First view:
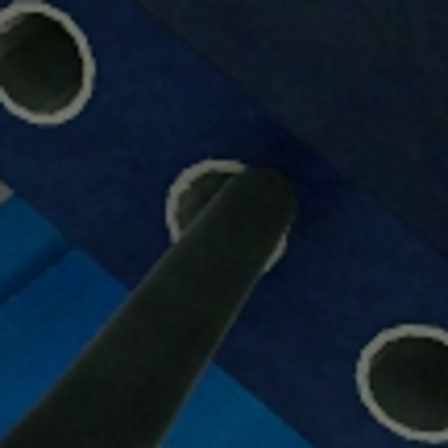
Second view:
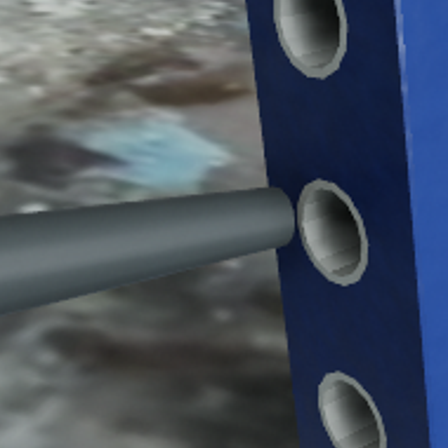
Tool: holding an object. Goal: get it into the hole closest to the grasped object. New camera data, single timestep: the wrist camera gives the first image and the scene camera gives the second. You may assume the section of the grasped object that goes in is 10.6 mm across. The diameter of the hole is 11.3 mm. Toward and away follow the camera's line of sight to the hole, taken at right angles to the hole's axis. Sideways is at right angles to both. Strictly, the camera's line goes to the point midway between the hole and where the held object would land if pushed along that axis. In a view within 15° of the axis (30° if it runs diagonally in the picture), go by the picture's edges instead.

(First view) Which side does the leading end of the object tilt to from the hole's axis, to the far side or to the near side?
Far side

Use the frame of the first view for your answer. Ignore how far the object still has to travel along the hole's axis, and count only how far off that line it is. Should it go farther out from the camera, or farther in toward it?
Farther out from the camera, 6.7 mm.

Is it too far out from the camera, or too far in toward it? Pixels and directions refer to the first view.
Too far in toward the camera, 6.7 mm.

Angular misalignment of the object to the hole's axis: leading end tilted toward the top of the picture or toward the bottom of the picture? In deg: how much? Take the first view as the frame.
7 degrees up

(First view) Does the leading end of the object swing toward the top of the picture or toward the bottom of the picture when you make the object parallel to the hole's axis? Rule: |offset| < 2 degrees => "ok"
Down
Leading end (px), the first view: (259, 201)
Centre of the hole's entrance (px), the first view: (225, 220)
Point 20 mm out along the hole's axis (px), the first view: (127, 309)
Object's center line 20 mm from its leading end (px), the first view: (184, 306)
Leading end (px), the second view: (277, 216)
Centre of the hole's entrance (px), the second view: (331, 232)
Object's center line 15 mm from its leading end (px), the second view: (169, 235)
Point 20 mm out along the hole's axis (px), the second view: (191, 284)
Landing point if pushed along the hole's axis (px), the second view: (297, 209)
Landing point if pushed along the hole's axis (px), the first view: (273, 188)
